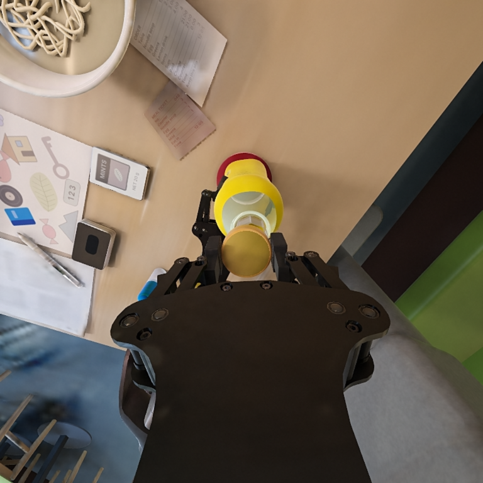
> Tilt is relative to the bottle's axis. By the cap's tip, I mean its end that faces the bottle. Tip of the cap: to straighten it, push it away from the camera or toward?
Toward

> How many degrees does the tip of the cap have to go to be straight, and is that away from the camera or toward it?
16°, toward the camera

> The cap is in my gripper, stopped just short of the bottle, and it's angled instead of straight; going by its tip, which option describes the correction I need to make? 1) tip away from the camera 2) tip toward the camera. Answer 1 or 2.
2

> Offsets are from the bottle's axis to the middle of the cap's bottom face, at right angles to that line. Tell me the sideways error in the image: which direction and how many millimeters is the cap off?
Left, 4 mm

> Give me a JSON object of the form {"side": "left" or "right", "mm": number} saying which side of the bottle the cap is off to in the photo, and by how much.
{"side": "left", "mm": 4}

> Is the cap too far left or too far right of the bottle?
left
